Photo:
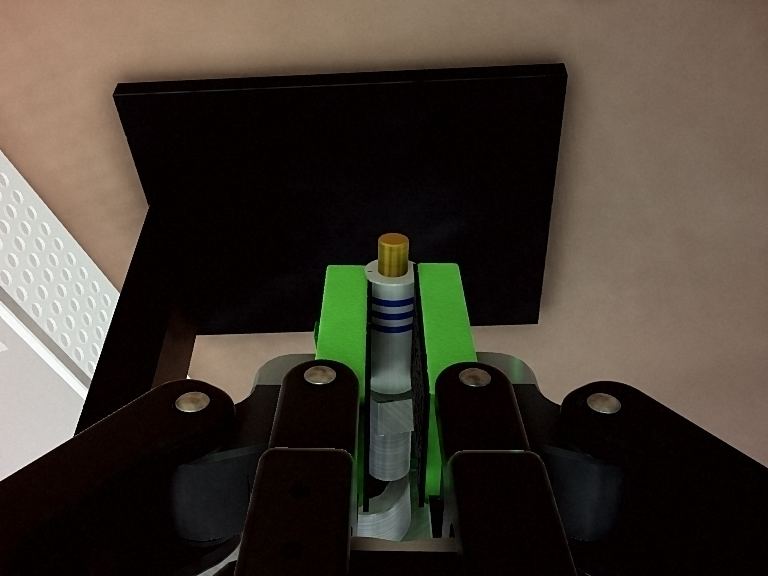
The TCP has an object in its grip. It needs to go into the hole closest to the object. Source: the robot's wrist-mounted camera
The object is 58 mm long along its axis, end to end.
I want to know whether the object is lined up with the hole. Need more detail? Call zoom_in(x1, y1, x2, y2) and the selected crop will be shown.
zoom_in(280, 310, 500, 530)
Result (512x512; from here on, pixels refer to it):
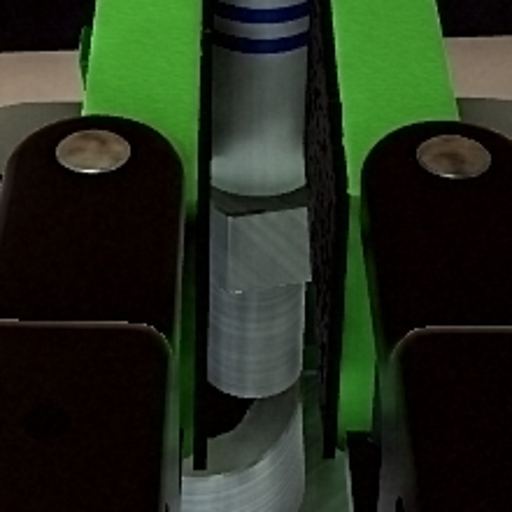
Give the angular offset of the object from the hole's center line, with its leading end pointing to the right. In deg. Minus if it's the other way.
-5
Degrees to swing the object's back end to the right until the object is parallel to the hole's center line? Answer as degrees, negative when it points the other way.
-5
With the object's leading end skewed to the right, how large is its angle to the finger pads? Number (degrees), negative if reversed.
0
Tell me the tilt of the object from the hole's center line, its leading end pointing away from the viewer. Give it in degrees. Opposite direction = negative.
-14
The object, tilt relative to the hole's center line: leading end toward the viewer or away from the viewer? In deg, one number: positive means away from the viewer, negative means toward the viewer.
-14
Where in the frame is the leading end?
(251, 366)
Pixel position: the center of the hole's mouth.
(201, 390)
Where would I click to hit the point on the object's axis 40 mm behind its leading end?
(259, 18)
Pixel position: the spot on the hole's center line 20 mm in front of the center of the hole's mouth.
(186, 269)
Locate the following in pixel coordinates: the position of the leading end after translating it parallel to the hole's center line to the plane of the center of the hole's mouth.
(253, 391)
